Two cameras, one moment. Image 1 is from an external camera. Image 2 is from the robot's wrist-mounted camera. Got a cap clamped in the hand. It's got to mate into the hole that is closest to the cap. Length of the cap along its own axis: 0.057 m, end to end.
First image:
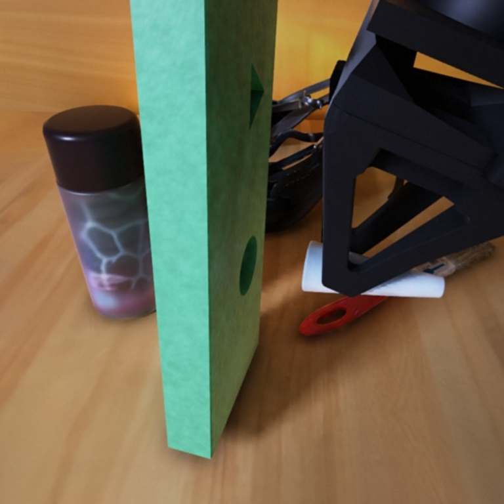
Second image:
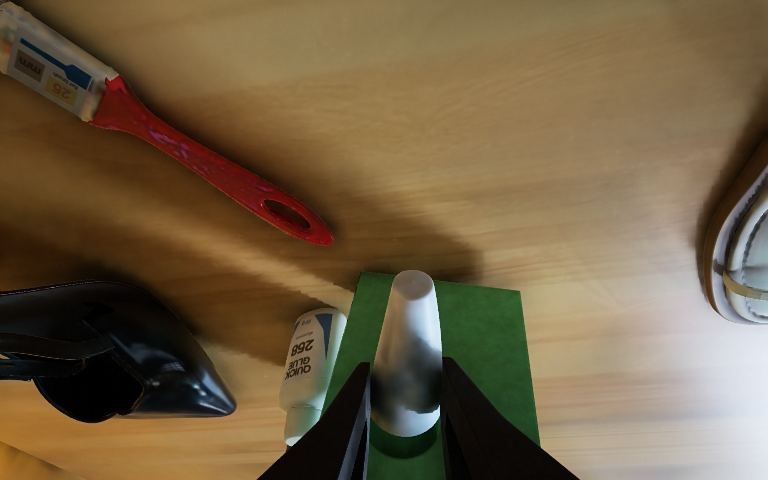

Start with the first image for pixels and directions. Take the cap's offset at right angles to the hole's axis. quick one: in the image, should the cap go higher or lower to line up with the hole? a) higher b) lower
b

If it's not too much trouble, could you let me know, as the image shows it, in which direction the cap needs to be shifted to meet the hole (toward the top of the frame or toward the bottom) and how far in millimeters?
Toward the bottom of the frame, 4.5 mm

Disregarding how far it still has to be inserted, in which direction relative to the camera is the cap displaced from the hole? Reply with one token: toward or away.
toward
